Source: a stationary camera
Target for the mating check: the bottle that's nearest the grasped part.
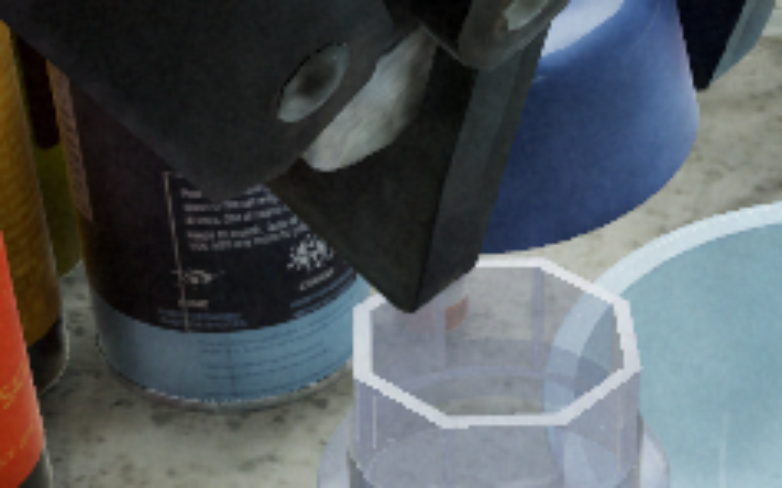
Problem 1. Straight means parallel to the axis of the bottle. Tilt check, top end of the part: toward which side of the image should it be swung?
Right

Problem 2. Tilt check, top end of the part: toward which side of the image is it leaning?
Left

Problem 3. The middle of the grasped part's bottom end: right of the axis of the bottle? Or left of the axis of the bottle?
Right

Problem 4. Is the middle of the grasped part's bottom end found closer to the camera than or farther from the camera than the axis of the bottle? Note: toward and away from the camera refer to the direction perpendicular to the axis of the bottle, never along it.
Farther

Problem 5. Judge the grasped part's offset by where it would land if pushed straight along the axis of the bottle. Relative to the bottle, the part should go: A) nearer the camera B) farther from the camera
A

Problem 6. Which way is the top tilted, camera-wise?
Toward the camera.
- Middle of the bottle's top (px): [496, 337]
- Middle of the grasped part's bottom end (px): [521, 143]
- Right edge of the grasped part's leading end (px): [699, 115]
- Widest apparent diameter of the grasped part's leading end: 361 px
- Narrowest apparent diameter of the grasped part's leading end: 202 px
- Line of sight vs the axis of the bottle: 53.5°
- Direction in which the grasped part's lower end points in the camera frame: [0.13, 0.70, 0.70]
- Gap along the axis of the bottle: 13.5 mm
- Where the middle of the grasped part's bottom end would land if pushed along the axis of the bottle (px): [519, 269]
